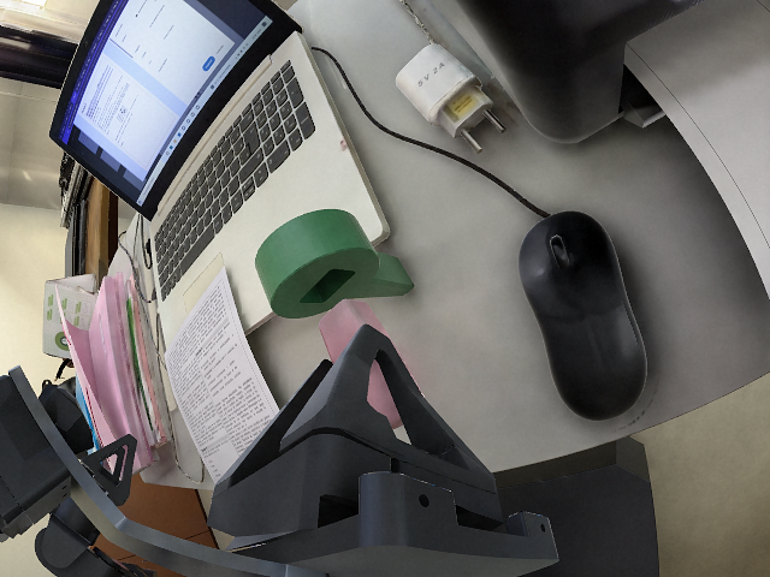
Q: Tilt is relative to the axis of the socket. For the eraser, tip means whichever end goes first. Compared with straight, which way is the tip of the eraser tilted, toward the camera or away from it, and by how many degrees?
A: Away from the camera, 5°
